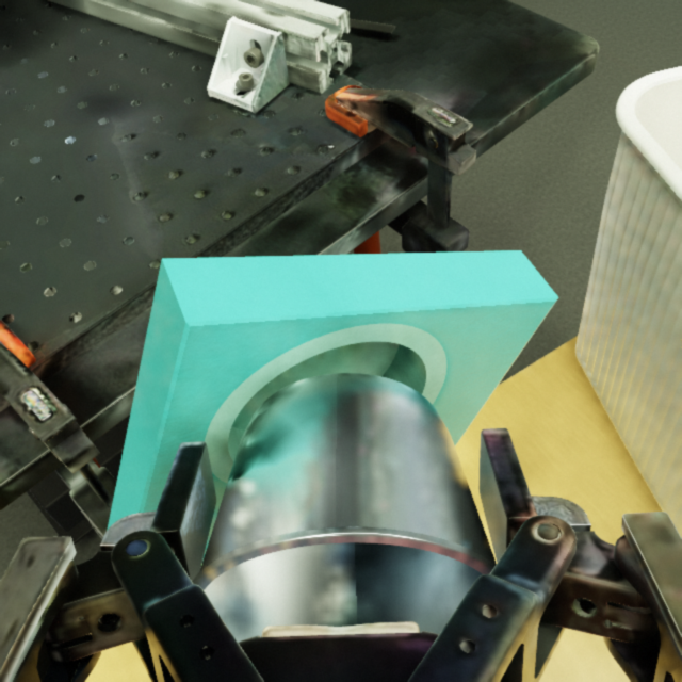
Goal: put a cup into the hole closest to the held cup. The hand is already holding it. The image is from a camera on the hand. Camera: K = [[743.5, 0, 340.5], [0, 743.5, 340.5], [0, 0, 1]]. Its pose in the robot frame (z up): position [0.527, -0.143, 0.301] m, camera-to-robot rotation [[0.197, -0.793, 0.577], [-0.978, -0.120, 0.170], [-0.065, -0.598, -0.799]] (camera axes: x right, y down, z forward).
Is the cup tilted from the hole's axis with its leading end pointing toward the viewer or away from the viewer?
Away
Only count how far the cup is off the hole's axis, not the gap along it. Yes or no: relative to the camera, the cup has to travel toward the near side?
No
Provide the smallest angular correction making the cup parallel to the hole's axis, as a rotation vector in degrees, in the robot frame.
[4, -5, 22]
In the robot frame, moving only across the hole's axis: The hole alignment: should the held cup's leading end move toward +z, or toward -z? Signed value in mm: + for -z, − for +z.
7
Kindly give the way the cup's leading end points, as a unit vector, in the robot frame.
[0.97, 0.22, -0.11]
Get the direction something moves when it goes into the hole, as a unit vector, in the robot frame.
[0.83, 0.56, 0.00]
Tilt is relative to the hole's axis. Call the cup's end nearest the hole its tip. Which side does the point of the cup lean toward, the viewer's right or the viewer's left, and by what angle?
The viewer's right, 20°
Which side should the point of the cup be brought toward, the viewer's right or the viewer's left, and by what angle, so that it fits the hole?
The viewer's left, 20°
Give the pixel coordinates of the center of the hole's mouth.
[330, 415]
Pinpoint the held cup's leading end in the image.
[345, 431]
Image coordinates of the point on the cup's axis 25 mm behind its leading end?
[347, 505]
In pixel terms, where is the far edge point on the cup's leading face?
[364, 482]
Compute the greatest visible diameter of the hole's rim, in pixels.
215
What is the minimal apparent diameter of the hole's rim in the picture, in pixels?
108
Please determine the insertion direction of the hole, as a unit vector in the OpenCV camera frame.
[-0.39, -0.72, 0.57]
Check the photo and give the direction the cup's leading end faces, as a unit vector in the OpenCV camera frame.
[-0.01, -0.73, 0.69]
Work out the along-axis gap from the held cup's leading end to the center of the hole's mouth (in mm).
12
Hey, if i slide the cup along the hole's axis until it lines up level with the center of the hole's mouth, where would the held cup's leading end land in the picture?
[330, 402]
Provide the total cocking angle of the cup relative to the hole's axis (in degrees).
23
